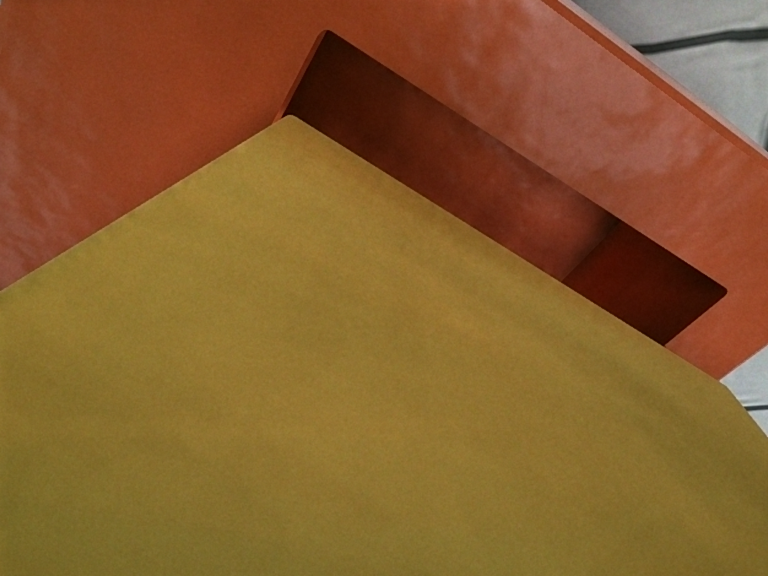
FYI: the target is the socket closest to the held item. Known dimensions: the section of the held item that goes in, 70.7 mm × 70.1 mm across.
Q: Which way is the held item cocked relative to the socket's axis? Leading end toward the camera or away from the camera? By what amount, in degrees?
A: Away, 11°

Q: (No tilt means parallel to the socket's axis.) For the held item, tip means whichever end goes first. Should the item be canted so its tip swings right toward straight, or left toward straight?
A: Left

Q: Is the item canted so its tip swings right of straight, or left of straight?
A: Right

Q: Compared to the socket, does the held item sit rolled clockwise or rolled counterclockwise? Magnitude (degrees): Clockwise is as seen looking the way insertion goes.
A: Counterclockwise, 1°

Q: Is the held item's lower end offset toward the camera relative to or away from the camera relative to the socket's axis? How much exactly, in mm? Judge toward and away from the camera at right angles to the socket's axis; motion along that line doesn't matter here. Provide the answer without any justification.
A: Away, 6.9 mm

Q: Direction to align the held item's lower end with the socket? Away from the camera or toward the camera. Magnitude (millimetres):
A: Toward, 6.9 mm

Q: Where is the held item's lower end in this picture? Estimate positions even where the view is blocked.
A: x=385, y=433

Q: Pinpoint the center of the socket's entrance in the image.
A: x=410, y=337

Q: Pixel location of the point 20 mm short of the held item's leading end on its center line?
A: x=372, y=536

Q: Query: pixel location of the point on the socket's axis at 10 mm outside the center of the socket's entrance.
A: x=409, y=378

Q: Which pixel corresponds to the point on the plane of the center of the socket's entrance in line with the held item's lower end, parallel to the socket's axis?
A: x=390, y=366

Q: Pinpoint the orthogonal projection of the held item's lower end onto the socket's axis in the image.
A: x=408, y=403
